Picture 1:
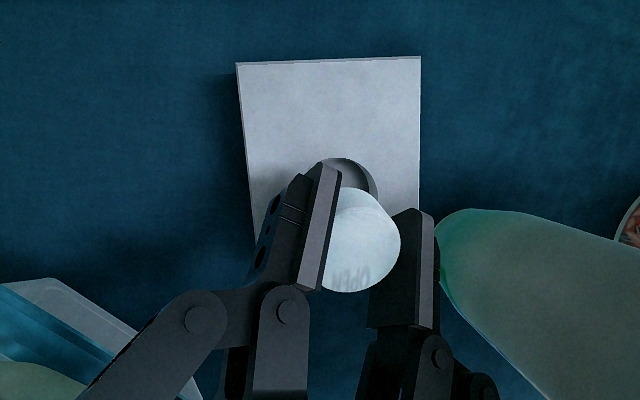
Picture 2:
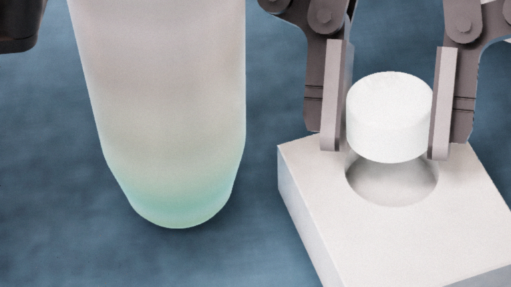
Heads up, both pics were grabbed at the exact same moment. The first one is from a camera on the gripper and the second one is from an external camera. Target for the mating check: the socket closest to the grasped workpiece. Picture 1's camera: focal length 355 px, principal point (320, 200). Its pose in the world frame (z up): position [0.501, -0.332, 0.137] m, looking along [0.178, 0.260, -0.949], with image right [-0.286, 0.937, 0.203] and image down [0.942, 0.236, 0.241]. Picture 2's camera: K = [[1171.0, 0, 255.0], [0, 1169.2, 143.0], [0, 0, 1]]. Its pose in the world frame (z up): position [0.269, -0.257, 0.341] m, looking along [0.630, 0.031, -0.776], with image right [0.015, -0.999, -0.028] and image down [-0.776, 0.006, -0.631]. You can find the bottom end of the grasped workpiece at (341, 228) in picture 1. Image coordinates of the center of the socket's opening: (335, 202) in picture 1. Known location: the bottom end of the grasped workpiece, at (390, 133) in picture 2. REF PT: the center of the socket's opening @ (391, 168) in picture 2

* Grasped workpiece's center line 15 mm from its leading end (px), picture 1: (354, 251)
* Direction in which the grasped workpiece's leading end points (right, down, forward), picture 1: [-0.20, -0.39, 0.90]
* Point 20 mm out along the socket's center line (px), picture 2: (395, 132)
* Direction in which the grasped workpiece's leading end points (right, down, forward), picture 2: [0.07, 0.74, 0.67]
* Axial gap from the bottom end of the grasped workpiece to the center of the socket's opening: 12.2 mm
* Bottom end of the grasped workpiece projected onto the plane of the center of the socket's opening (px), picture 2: (388, 155)
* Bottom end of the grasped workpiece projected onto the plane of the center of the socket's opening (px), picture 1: (333, 218)
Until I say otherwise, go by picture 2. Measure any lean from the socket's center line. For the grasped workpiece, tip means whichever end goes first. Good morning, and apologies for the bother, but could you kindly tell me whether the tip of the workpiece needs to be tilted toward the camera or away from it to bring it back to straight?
Away
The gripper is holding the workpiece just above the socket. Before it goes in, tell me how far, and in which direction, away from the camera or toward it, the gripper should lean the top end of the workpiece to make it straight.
8 degrees, toward the camera
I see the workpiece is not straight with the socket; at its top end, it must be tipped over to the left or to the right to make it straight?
It must be tipped to the right.
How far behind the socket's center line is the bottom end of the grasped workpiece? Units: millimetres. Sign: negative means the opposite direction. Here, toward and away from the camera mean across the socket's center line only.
5.9
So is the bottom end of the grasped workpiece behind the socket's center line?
Yes
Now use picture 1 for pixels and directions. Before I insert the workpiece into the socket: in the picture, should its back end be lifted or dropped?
Lifted
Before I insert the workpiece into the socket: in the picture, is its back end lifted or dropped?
Dropped
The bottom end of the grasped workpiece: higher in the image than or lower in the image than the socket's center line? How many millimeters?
Lower, 6.1 mm
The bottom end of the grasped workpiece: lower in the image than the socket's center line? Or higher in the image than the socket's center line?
Lower
